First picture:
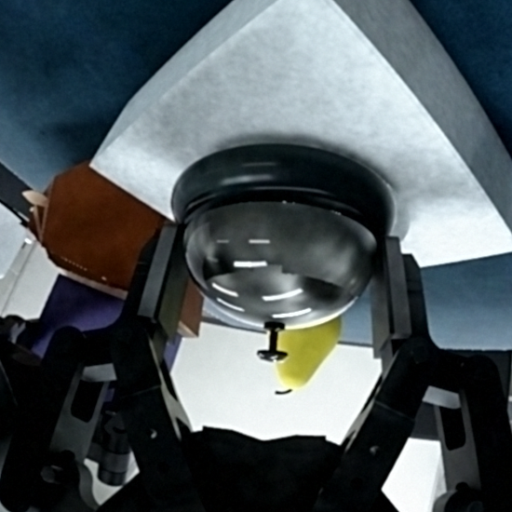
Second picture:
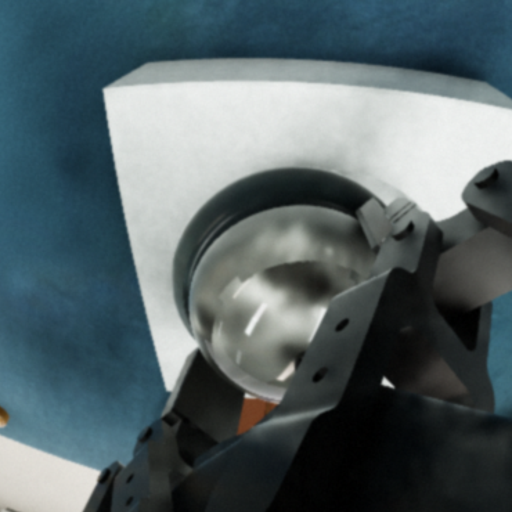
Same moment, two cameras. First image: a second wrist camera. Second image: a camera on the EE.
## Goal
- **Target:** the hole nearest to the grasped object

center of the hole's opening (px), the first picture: (304, 214)
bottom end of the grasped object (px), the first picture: (282, 214)
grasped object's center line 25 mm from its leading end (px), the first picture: (277, 278)
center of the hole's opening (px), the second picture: (327, 277)
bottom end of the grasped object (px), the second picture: (292, 282)
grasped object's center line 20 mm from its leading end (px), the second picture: (298, 316)
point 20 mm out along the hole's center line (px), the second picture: (329, 315)
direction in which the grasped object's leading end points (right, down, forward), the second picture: [-0.04, -0.56, 0.83]
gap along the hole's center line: 8.0 mm
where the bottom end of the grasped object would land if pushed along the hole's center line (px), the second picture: (293, 268)
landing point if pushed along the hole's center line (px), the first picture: (288, 195)

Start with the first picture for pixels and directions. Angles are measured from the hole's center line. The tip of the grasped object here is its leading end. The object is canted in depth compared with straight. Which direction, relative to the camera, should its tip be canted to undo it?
Toward the camera

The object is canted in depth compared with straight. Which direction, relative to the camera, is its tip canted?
Away from the camera

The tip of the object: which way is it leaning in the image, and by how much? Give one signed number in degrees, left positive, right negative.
10.5°

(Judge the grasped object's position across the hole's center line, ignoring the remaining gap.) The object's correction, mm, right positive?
7.8 mm

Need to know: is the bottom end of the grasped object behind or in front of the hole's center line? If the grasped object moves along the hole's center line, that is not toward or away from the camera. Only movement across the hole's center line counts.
in front

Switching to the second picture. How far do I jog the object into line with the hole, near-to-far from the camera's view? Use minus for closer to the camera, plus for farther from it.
+4.1 mm

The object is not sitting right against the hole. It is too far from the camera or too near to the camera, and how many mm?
Too near to the camera, by 4.1 mm.

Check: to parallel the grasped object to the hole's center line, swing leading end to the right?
yes

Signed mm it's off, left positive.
12.4 mm

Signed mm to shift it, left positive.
-12.4 mm
